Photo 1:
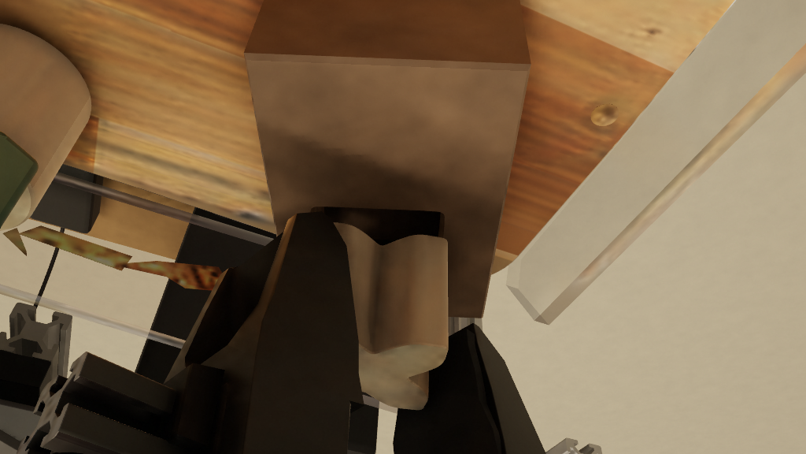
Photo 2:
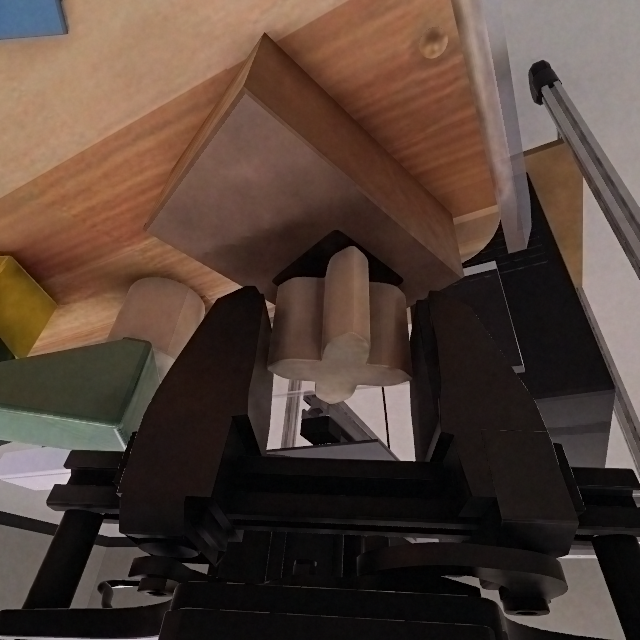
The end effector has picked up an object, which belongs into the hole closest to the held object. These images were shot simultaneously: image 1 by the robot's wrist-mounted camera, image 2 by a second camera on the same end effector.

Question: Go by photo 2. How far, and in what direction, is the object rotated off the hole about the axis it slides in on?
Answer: 8 degrees clockwise
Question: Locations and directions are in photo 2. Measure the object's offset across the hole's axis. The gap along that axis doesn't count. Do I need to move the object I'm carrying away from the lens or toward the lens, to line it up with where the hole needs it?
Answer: I need to move it toward the lens.
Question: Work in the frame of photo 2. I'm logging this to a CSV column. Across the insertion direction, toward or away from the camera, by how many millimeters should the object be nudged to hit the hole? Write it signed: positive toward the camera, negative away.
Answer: 1.5
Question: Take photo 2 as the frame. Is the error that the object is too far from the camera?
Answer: Yes
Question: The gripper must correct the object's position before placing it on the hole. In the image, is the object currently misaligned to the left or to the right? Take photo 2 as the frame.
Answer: To the right
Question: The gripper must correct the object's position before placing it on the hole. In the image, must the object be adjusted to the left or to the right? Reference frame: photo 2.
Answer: To the left
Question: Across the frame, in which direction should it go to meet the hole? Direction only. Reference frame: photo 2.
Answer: left
